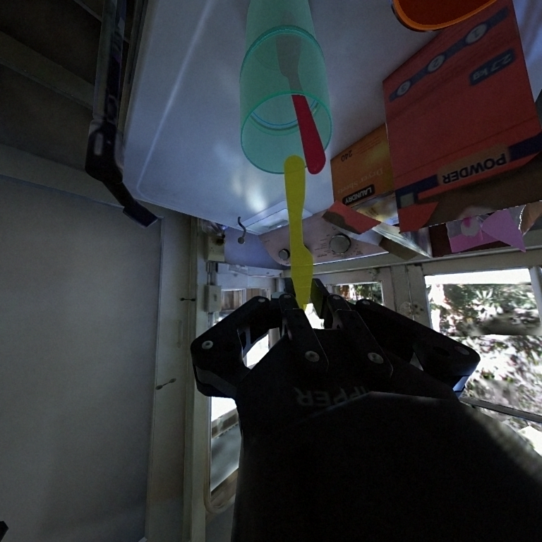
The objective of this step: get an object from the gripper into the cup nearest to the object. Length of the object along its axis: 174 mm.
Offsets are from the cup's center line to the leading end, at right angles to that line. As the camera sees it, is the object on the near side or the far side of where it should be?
the far side
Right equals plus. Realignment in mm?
-7.3 mm
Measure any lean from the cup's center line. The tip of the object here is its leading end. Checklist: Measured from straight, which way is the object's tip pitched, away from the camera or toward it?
The tip is pitched 5° toward the camera.
